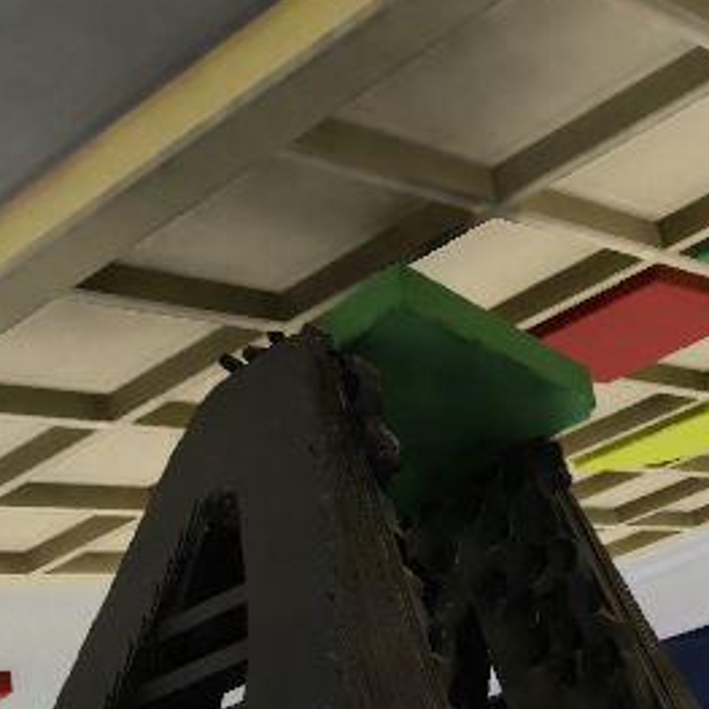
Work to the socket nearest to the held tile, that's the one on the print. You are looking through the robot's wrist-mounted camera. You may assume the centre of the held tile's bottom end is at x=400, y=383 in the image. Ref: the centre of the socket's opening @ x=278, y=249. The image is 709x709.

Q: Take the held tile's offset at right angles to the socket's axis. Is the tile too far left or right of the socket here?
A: right
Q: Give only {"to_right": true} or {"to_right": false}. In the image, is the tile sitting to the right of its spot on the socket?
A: {"to_right": true}
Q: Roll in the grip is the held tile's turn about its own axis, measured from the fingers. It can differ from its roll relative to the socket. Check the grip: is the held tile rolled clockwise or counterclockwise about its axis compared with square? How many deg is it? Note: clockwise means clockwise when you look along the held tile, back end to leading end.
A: 1° clockwise
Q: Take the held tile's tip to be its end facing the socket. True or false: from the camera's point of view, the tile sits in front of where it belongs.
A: False
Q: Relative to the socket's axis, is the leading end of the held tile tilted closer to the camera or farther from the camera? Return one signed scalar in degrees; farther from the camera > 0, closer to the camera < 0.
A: 18
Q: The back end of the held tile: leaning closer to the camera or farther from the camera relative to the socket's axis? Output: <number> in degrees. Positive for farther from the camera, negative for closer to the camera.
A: -18
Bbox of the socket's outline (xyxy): [69, 152, 479, 324]
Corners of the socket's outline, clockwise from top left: x=69, y=288, x=271, y=152, x=479, y=212, x=285, y=324
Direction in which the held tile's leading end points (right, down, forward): [-0.11, -0.74, 0.67]
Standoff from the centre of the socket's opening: 1.40 cm
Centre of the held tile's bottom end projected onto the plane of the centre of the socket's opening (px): x=369, y=250
